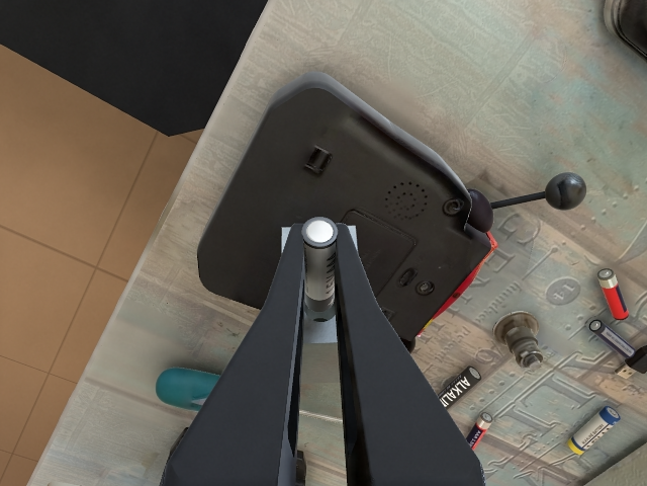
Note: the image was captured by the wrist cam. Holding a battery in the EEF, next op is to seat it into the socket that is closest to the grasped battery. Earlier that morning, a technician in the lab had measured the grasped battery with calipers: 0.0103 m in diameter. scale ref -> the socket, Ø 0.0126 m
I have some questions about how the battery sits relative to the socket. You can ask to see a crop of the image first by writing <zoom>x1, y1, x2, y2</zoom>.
<zoom>270, 250, 390, 370</zoom>
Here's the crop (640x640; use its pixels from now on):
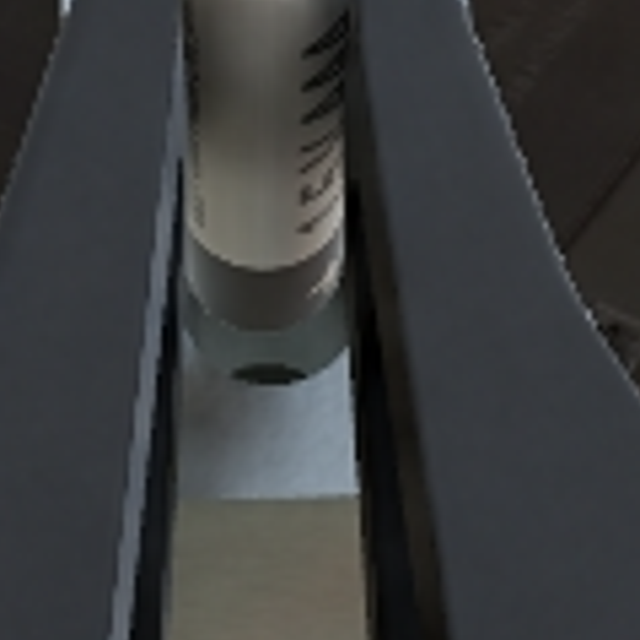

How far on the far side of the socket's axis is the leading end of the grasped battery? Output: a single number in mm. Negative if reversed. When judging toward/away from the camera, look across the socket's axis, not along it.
-2.5
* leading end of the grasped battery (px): (263, 273)
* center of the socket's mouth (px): (271, 301)
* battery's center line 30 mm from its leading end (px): (264, 39)
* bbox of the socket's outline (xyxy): [182, 220, 360, 385]
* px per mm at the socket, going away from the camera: 13.2
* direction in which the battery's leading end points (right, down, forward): [-0.01, 0.54, 0.84]
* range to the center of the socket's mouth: 18.2 cm

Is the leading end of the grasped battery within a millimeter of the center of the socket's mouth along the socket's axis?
no
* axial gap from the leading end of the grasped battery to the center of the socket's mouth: 10.0 mm
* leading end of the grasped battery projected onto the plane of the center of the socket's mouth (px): (261, 334)
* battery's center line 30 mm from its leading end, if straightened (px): (269, 45)
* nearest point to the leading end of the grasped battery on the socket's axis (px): (273, 238)
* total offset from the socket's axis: 2.6 mm
